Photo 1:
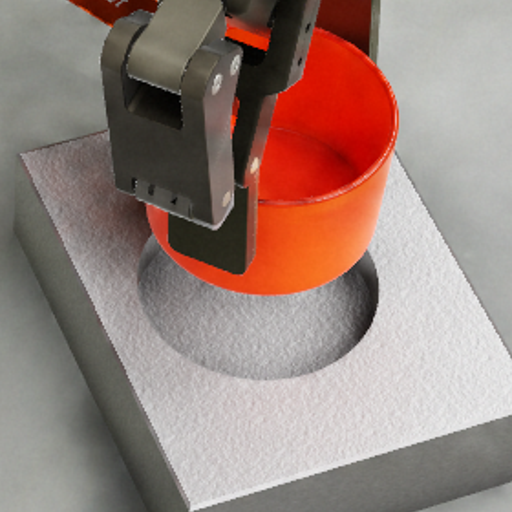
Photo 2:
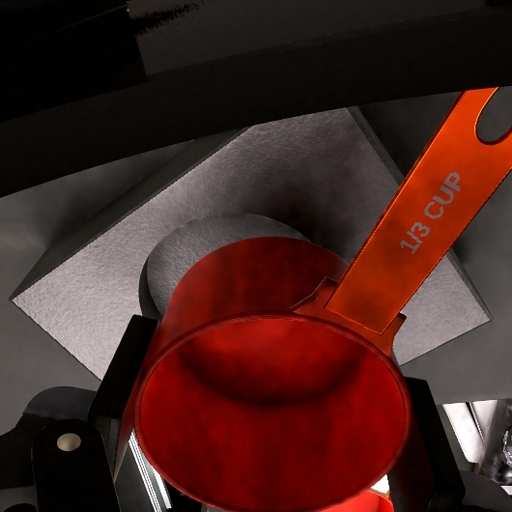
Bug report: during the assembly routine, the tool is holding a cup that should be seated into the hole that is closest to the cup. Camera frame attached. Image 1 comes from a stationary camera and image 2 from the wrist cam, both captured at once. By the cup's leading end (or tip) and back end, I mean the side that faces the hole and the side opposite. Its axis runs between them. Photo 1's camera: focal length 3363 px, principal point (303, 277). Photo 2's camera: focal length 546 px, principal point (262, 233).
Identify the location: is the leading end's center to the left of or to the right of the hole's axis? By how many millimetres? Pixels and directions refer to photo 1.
1.5 mm left
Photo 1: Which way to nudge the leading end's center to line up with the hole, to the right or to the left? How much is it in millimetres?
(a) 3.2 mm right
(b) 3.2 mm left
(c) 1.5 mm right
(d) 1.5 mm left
c
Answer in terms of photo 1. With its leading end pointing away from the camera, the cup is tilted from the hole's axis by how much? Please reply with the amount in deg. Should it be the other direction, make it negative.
-1
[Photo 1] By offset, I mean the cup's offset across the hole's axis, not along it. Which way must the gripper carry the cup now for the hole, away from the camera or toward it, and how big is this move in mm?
Toward the camera, 11.6 mm.
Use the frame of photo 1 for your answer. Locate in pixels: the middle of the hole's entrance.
(258, 282)
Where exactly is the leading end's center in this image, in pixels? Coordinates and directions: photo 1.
(261, 211)
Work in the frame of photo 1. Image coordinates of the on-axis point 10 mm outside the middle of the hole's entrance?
(261, 259)
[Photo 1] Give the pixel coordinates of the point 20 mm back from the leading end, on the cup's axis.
(266, 160)
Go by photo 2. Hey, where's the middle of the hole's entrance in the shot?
(237, 302)
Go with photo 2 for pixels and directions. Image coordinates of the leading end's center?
(271, 324)
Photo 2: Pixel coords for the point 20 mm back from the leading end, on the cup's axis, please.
(271, 370)
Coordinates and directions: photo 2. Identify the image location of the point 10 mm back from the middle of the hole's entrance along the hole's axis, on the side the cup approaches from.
(235, 320)
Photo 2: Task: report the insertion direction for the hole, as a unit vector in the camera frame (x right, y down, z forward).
[0.03, -0.46, 0.89]
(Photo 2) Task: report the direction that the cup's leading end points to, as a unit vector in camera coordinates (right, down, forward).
[0.01, -0.46, 0.89]
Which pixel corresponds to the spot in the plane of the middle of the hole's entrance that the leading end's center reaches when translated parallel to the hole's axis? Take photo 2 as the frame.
(272, 294)
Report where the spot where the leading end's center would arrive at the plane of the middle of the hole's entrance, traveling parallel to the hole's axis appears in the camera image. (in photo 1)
(256, 248)
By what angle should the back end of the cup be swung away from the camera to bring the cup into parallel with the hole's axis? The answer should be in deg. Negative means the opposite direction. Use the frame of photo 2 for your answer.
0
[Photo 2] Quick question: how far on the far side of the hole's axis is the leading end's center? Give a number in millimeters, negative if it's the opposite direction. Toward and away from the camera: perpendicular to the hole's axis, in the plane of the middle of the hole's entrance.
-4.0
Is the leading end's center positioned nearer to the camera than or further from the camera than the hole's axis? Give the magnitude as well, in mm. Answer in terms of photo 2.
4.0 mm nearer
